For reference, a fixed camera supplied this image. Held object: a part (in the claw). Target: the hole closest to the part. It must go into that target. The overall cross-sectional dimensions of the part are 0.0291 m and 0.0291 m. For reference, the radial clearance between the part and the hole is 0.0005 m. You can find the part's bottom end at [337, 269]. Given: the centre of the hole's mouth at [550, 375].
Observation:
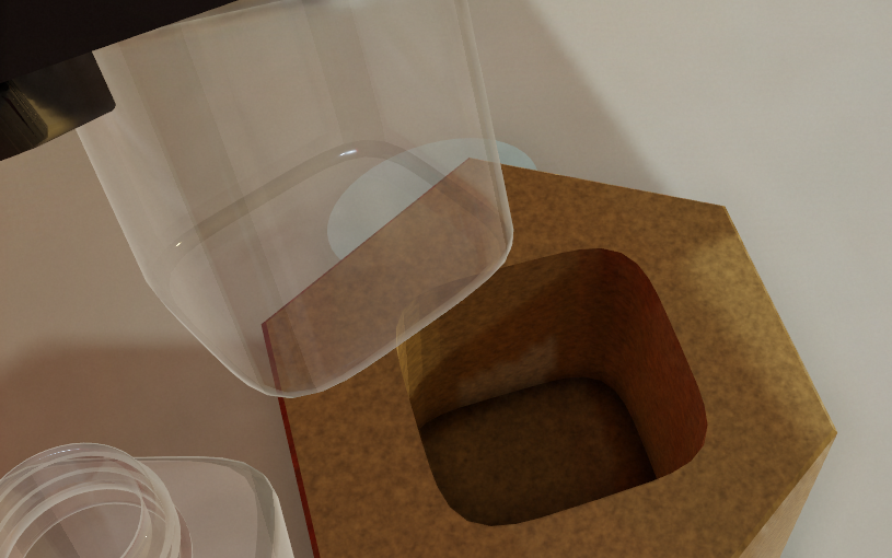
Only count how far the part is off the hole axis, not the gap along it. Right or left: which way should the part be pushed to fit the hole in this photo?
It should be pushed to the right.
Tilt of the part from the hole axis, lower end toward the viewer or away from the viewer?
Toward
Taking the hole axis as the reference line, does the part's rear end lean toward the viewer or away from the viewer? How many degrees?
Away, 12°
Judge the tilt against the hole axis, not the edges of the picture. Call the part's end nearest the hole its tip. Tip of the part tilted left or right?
Right
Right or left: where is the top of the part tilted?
left
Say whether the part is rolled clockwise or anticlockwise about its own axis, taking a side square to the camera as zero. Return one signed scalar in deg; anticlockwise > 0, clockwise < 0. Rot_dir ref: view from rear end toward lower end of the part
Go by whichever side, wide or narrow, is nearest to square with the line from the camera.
+22
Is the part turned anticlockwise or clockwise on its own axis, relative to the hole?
Anticlockwise
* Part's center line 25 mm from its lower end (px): [268, 59]
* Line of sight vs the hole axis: 29°
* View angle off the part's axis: 48°
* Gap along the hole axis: 19 mm
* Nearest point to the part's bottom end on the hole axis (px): [559, 280]
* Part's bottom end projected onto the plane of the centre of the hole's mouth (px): [350, 367]
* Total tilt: 15°
